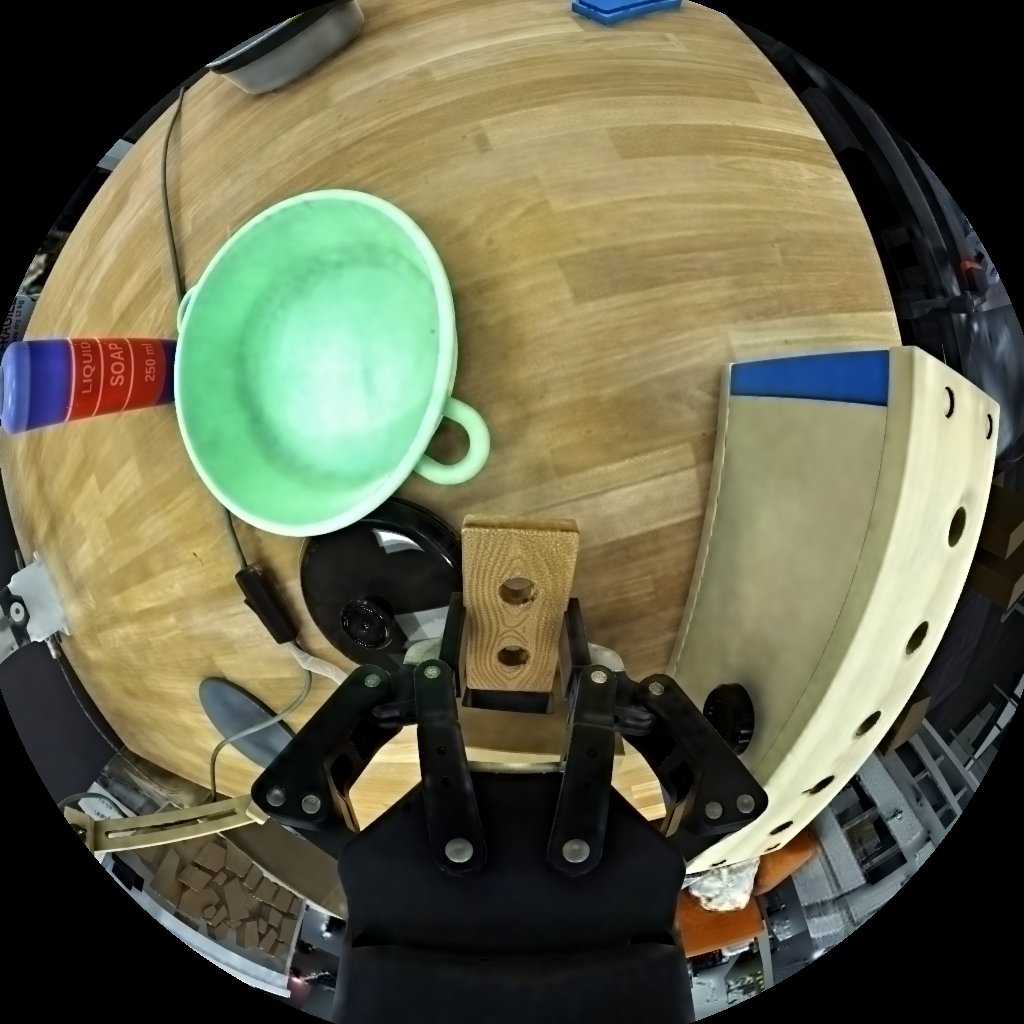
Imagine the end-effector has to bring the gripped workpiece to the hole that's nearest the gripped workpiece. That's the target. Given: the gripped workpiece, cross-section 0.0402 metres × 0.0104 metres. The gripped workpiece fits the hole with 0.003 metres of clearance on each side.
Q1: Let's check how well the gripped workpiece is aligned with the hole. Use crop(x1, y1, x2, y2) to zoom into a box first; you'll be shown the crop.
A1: crop(360, 450, 770, 860)
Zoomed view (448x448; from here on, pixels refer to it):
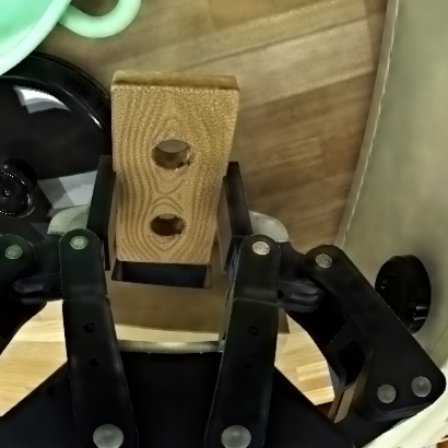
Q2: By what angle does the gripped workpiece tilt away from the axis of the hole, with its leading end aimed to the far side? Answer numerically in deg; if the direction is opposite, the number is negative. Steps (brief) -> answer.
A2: If it were straight, the gripped workpiece would be seen about 47° from end-on
It's seen about 37° from end-on
Its rear end leans 47 - 37 = 10° to the near side, so its leading end points to the far side
Answer: 10
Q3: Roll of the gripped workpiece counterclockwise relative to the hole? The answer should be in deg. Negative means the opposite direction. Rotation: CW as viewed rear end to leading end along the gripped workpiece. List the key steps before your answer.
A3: Across its leading end, its midline runs from (118, 252) to (208, 255)
Matched to the hole, that would run from (118, 249) to (208, 258)
So it's rolled about 5° counterclockwise
Answer: 5
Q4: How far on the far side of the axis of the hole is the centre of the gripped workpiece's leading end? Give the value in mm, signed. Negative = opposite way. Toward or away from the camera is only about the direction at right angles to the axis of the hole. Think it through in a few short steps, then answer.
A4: Leading end at (163, 254), hole at (162, 273)
Gap along the axis ≈ 30.4 mm
Pushed straight in, it lands at (160, 297)
Its miss has a component of 24.6 px to the near side
Scale that way ≈ 1.4 px/mm
Offset = 24.6 / 1.4 = 17.6 mm
Answer: -17.6
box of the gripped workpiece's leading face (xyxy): [117, 243, 208, 264]
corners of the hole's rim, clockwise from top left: (121, 258), (206, 265), (206, 287), (116, 279)
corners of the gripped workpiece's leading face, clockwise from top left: (119, 243), (207, 246), (208, 264), (117, 261)
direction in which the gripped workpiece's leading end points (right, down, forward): [-0.05, 0.89, 0.45]
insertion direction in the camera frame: [-0.05, 0.95, 0.29]
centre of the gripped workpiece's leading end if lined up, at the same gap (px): (165, 230)
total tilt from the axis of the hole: 10°
